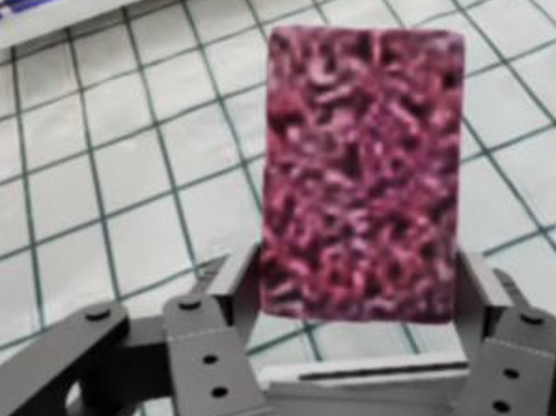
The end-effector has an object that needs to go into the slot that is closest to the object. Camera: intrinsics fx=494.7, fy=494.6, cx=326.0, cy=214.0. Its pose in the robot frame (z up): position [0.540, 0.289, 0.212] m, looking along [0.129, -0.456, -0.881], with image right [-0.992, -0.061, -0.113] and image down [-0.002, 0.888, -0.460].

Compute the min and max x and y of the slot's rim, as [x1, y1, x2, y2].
[295, 359, 497, 382]
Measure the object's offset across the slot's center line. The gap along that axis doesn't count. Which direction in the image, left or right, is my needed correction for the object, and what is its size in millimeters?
Right, 10.2 mm
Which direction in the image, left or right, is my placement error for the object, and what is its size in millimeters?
Left, 10.2 mm
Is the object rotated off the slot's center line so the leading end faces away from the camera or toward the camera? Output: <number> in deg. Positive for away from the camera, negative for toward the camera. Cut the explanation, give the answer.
-1
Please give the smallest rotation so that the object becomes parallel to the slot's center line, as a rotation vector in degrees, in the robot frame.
[-2, 3, 7]
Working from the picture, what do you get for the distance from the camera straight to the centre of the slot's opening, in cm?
16.3 cm
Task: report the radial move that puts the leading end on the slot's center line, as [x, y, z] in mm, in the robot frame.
[-10.0, -2.1, -1.7]
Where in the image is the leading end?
(356, 321)
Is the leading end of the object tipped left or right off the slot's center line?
Left
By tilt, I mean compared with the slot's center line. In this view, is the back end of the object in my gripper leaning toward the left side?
No
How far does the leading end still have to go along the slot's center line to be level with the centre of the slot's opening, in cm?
1.68 cm
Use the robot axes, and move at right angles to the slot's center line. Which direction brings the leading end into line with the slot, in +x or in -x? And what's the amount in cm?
-x, 1.00 cm
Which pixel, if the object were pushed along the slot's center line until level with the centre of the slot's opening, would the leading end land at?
(361, 375)
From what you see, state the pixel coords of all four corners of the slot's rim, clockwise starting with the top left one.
(298, 374), (491, 359), (497, 366), (295, 382)
